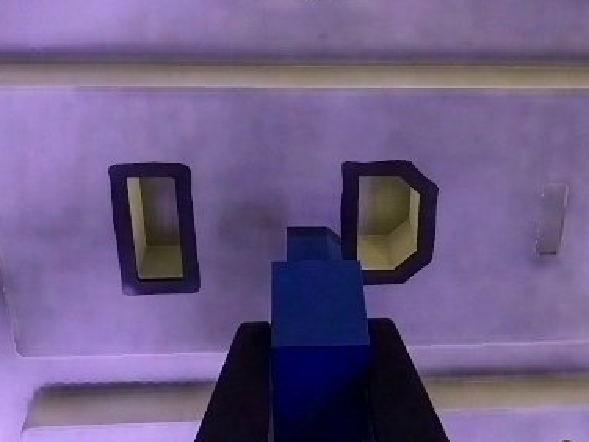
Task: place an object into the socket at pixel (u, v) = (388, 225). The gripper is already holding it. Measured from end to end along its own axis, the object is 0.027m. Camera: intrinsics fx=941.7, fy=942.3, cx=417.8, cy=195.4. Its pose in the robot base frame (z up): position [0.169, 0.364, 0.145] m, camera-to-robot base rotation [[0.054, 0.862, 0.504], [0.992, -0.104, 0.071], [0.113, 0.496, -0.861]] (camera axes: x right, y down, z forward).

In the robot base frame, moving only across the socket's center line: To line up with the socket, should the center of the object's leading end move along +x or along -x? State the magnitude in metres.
+x, 0.0010 m
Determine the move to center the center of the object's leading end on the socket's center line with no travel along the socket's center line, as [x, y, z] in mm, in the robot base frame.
[1.0, 12.4, 0.0]
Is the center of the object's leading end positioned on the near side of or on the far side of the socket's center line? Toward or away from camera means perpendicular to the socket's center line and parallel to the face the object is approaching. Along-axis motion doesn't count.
Near side
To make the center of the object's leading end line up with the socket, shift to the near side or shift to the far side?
Far side
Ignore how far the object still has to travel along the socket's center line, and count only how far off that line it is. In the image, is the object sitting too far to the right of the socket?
No
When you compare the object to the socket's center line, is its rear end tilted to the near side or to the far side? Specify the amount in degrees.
Far side, 6°
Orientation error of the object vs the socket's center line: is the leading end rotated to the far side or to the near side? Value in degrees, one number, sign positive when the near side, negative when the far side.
+6
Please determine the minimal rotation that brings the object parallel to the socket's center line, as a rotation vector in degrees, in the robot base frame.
[0, -6, 0]
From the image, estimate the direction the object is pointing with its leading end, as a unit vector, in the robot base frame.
[-0.11, 0.00, -0.99]
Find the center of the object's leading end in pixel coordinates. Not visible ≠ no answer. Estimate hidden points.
[312, 269]
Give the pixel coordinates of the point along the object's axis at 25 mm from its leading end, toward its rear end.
[318, 394]
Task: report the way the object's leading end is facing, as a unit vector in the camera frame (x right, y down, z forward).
[-0.12, -0.59, 0.80]
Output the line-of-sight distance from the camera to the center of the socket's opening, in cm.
15.4 cm
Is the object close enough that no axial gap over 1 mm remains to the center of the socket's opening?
No
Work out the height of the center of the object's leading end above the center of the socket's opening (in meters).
0.0117 m
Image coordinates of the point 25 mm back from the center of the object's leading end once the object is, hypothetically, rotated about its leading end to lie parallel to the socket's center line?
[315, 379]
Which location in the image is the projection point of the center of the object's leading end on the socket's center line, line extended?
[394, 265]
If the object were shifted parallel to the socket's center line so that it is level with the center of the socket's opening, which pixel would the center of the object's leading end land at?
[311, 228]
